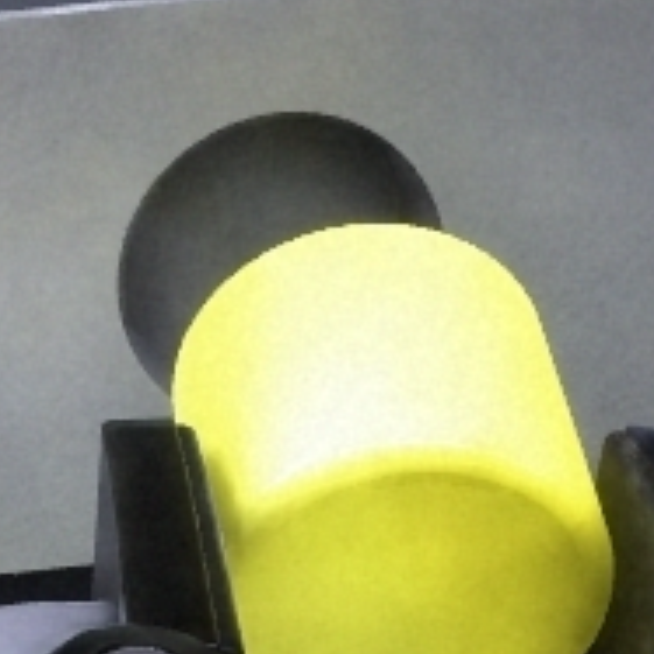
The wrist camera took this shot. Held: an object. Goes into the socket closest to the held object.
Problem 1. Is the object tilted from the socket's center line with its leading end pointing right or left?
right

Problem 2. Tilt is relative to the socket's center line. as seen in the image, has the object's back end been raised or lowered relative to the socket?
it's been lowered.

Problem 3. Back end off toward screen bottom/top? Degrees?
Toward screen bottom, 15°

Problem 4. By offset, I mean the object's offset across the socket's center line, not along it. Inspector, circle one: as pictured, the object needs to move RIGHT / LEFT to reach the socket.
Right

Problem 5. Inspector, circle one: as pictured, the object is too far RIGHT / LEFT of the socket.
Left

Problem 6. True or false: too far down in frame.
False

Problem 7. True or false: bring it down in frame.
True

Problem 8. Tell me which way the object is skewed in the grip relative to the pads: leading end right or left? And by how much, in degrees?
0 degrees

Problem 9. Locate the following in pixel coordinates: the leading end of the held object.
(357, 382)

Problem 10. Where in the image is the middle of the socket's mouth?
(281, 276)

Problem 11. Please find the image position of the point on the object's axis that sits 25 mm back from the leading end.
(399, 574)

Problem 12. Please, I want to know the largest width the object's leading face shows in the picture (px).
376 px

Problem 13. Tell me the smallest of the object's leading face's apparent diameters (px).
297 px

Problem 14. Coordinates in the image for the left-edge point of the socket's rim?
(117, 279)

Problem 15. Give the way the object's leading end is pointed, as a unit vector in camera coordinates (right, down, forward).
[0.02, -0.64, 0.76]

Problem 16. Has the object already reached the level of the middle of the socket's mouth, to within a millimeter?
no

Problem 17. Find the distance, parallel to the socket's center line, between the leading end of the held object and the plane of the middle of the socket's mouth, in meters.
0.0343 m

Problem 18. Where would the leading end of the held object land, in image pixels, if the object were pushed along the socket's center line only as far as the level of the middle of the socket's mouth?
(275, 260)
